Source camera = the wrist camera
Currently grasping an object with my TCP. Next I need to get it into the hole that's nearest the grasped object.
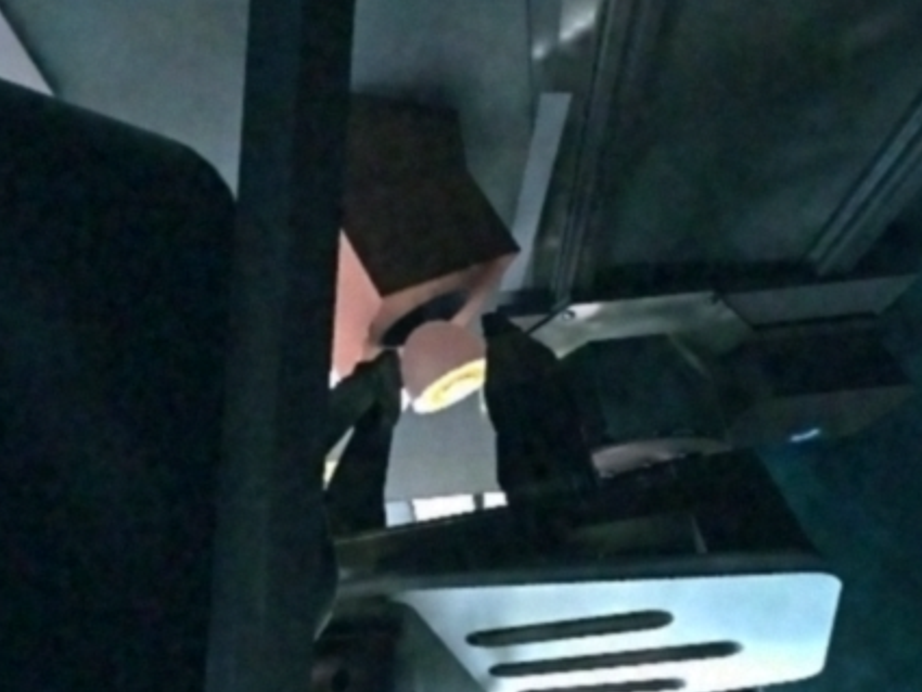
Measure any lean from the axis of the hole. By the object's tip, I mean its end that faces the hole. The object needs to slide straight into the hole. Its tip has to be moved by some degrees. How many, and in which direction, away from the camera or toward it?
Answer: 9 degrees, toward the camera.
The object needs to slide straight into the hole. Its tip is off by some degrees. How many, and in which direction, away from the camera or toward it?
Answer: 9 degrees, away from the camera.
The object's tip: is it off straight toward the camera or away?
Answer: Away, by 9°.
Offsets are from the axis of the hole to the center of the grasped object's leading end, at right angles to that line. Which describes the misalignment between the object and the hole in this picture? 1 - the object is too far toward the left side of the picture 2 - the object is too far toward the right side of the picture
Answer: 1
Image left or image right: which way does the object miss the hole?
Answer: Image left
